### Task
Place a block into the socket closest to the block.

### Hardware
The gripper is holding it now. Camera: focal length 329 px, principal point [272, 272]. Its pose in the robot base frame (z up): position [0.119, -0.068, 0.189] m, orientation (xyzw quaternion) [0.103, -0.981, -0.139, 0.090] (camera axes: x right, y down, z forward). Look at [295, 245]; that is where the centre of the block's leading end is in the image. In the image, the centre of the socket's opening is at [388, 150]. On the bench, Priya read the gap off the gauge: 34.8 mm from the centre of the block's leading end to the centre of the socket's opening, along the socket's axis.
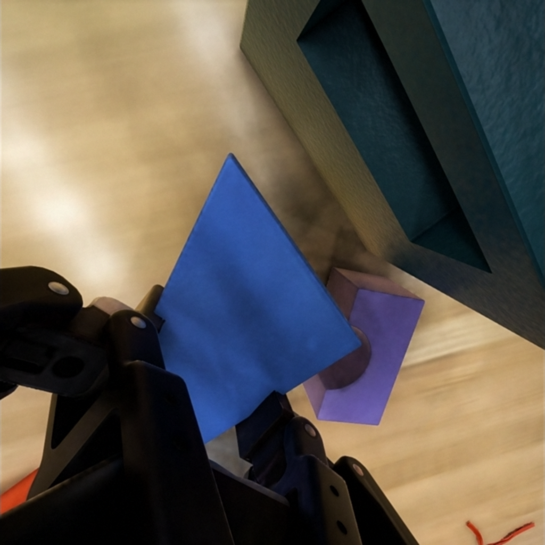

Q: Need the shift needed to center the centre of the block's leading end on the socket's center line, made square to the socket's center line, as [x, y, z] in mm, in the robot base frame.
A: [9.2, -8.0, 19.8]
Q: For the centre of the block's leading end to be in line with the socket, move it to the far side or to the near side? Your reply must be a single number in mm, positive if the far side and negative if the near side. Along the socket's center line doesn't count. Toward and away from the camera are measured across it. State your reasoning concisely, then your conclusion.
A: Leading end at [295, 245], socket at [388, 150]
Gap along the axis ≈ 34.8 mm
Pushed straight in, it lands at [377, 184]
Its miss has a component of 28.6 px to the far side
Scale that way ≈ 1.28 px/mm
Offset = 28.6 / 1.28 = 22.3 mm
Answer: -22.3
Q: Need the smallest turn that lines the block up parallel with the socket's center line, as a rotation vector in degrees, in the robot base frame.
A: [3, -3, 1]
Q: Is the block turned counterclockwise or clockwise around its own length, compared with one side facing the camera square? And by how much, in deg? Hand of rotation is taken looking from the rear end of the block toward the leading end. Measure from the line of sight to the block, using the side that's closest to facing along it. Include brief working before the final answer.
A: Across its leading end, its midline runs from [231, 153] to [346, 318]
Square to the camera, that would run from [235, 157] to [354, 331]
So it's rolled about 20° clockwise
Answer: clockwise, 20°
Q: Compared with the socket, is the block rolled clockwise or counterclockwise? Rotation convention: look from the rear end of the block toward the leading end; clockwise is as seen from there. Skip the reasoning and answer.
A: clockwise
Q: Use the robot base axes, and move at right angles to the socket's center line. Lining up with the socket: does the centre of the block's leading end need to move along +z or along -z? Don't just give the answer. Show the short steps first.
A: Move toward the bottom of the picture ≈ -6.3 mm, along [-0.73, 0.63, 0.27]
Move to the far side ≈ -22.4 mm, along [-0.21, 0.18, -0.96]
z: -6.3 × 0.27 + -22.4 × -0.96 = 19.8 mm
Answer: +z
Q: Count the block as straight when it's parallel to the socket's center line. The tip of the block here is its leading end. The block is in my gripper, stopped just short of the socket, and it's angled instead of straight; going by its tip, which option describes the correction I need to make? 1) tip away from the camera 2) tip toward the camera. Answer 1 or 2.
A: 1
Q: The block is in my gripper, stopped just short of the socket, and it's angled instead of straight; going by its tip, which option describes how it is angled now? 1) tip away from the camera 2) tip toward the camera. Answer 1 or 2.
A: 2
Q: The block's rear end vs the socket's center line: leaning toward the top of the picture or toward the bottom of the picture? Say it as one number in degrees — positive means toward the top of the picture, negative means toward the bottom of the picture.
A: 2
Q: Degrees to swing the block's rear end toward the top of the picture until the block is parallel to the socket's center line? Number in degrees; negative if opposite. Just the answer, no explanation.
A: -2
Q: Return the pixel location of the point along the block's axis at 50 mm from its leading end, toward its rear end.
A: [183, 322]
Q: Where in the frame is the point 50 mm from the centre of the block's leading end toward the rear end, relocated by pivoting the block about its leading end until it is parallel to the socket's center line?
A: [183, 329]
